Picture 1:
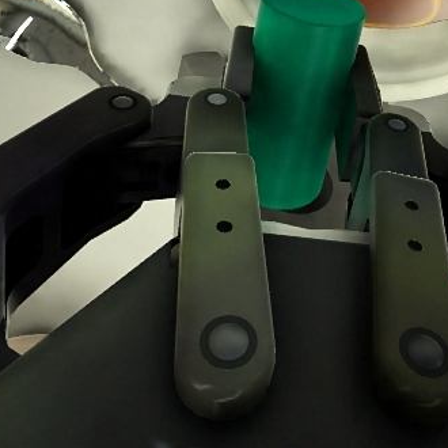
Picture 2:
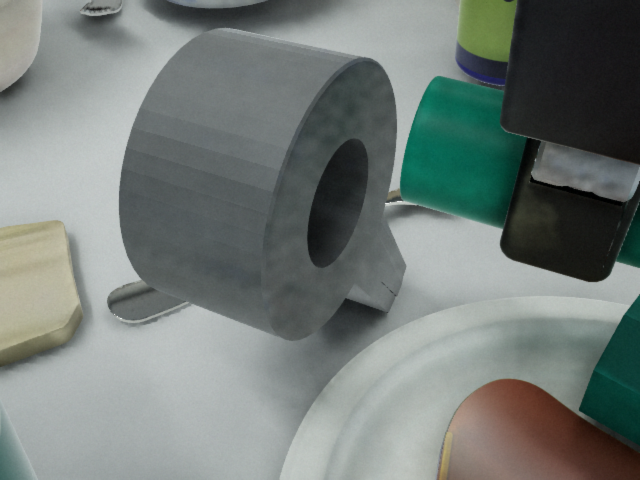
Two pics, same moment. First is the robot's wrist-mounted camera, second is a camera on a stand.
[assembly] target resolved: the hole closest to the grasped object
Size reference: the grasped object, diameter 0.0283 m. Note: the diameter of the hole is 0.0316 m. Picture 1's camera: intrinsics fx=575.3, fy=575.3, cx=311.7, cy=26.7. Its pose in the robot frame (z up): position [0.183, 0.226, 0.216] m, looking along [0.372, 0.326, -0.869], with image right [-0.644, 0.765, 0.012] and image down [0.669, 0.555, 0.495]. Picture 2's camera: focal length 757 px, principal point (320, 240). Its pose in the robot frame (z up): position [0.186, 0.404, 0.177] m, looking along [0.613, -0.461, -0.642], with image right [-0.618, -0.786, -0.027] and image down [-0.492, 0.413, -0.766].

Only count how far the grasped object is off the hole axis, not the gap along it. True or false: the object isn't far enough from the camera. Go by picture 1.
True
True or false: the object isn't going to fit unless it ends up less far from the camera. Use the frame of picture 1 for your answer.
False
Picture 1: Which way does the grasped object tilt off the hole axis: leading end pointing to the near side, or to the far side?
Near side
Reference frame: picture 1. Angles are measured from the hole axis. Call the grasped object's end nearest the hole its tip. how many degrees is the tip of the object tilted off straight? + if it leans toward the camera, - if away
+3°
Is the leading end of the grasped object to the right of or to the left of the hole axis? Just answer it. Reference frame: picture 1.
Left
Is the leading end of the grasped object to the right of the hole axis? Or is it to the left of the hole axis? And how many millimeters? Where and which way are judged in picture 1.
4 mm left
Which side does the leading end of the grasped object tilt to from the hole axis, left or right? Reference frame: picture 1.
Right
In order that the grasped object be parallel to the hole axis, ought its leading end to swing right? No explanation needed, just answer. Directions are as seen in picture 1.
No
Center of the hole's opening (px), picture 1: (289, 177)
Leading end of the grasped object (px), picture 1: (276, 177)
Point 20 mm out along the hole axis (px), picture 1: (305, 134)
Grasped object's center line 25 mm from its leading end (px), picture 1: (290, 109)
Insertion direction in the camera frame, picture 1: [-0.28, 0.84, 0.47]
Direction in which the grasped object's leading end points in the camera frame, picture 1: [-0.19, 0.89, 0.42]
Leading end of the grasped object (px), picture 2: (420, 138)
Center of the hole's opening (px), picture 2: (339, 204)
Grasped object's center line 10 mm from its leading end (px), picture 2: (464, 150)
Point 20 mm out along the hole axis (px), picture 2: (418, 227)
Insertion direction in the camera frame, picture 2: [-0.88, -0.28, 0.38]
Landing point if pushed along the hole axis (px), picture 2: (355, 122)
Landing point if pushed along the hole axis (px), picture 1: (263, 212)
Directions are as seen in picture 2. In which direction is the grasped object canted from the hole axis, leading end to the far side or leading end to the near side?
Near side
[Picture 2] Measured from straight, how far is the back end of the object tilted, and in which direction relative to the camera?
7°, away from the camera
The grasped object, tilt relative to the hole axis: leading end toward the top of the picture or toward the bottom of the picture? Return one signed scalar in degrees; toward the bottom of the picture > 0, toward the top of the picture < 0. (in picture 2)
0
